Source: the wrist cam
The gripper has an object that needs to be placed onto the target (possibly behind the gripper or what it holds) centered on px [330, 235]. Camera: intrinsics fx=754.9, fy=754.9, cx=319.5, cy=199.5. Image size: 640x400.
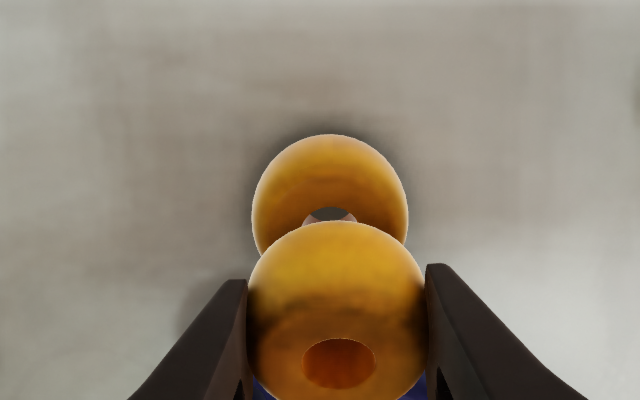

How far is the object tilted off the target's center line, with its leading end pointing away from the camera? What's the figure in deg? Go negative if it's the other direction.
-14
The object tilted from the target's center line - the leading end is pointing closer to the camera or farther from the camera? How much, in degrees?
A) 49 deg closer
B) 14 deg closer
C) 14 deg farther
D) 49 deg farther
B
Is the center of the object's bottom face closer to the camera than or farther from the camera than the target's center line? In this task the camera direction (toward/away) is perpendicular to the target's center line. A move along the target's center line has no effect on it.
Farther
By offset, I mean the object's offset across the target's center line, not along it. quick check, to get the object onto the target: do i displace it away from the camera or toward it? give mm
toward the camera, 2.8 mm
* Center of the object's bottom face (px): (335, 278)
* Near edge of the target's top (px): (327, 166)
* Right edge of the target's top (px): (403, 232)
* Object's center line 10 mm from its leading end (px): (337, 322)
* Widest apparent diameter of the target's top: 144 px
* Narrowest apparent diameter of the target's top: 130 px
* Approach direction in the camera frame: [0.00, -0.37, 0.93]
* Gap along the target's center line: 10.5 mm
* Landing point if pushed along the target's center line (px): (334, 250)
